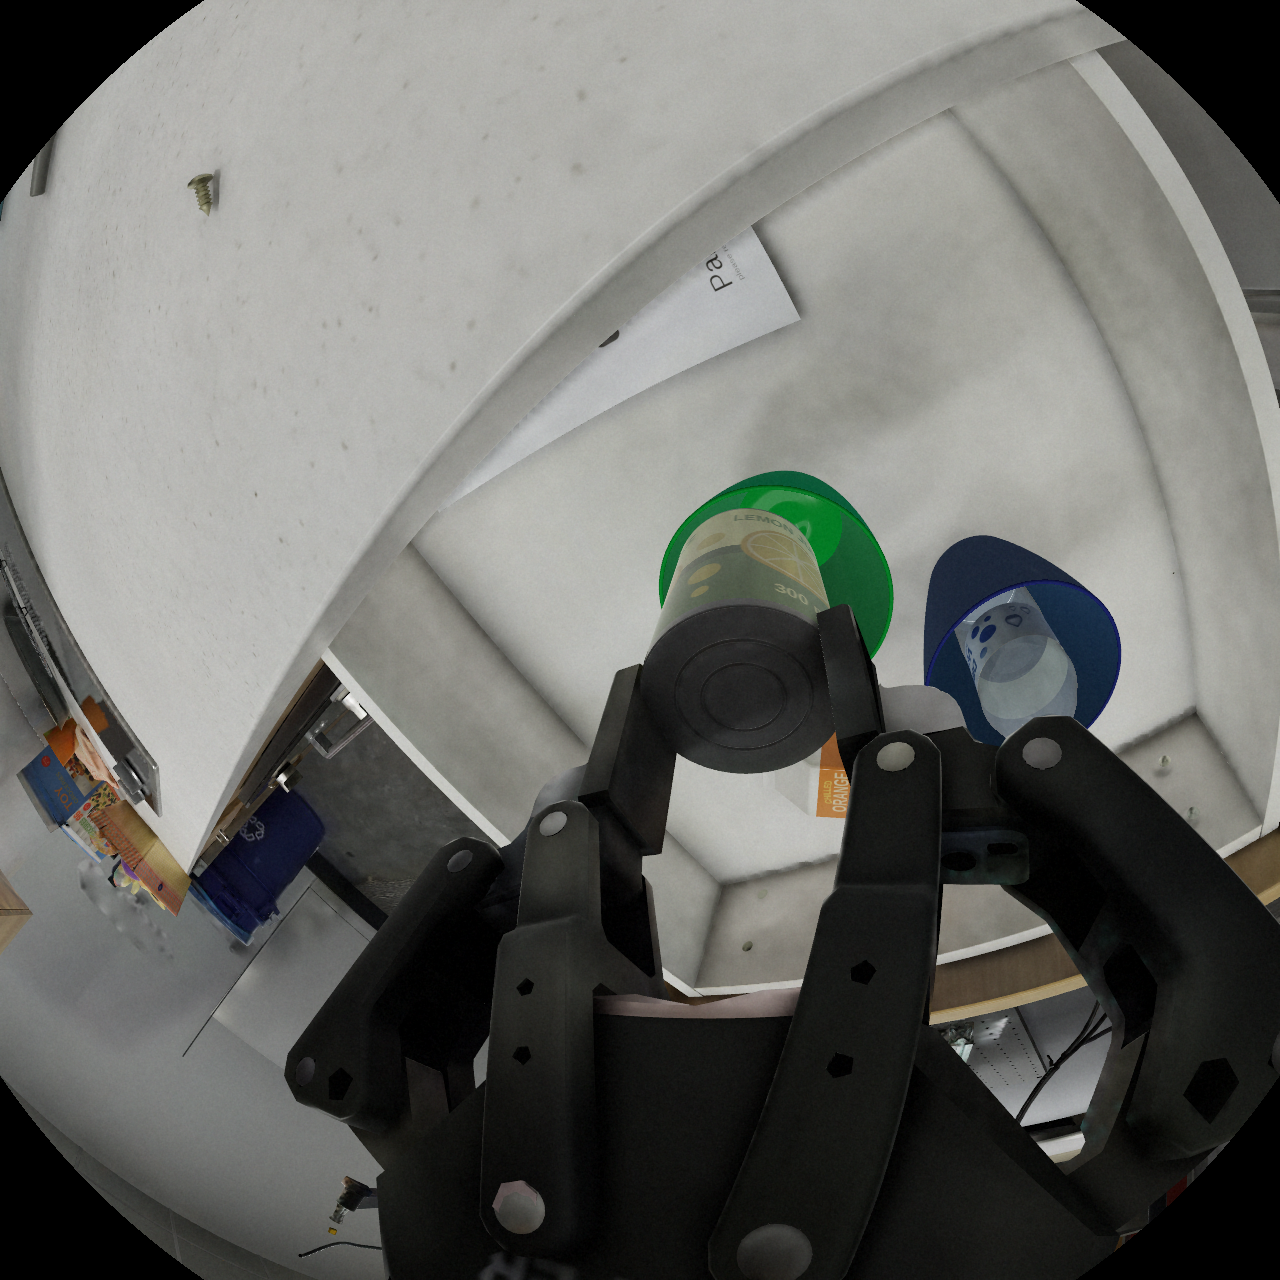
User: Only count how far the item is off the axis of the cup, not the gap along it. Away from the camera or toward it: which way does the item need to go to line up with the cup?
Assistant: away
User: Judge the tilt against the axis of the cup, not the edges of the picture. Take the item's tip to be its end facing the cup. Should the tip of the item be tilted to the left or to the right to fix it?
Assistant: The tip should be tilted to the right.
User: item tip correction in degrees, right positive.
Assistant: 7
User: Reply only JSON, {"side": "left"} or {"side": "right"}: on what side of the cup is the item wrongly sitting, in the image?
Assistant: {"side": "left"}
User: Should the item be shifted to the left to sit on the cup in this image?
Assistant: No
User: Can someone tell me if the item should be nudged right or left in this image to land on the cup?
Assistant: It should be nudged right.
